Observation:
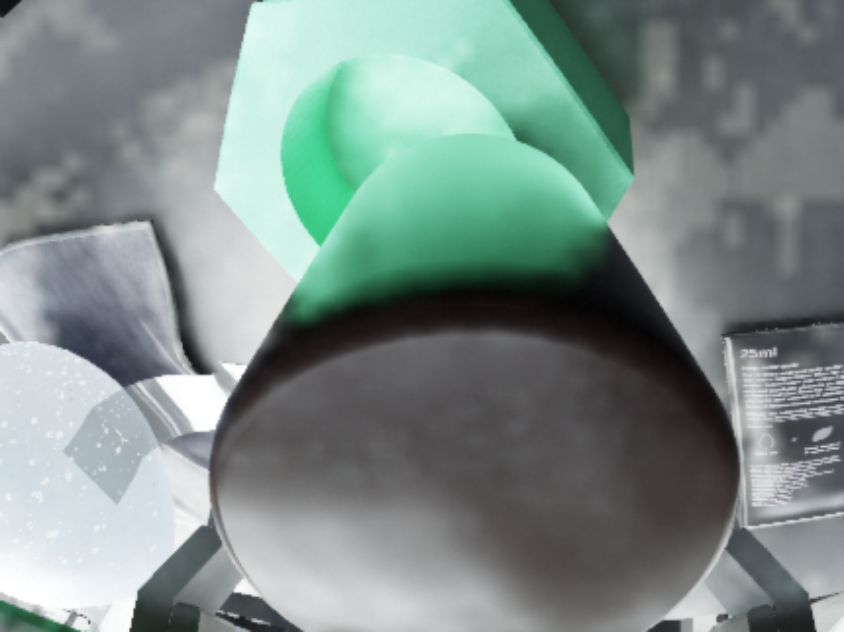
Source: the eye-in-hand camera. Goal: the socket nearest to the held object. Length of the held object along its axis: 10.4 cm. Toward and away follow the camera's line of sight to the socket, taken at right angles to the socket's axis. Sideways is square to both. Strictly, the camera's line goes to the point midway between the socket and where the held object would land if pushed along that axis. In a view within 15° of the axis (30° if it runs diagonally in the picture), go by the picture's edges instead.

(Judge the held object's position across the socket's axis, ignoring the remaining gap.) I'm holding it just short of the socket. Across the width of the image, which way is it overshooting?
To the right.
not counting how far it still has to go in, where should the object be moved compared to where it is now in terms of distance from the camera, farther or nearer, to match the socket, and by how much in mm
nearer, 3.2 mm
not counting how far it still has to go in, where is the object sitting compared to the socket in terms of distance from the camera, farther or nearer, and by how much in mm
farther, 3.2 mm
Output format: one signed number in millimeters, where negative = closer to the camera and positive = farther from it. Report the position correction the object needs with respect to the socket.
-3.2
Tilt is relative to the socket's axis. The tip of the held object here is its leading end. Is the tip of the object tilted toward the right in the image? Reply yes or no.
no
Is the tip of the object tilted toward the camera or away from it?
away
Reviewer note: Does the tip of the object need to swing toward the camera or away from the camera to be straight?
The tip needs to swing 17° toward the camera.
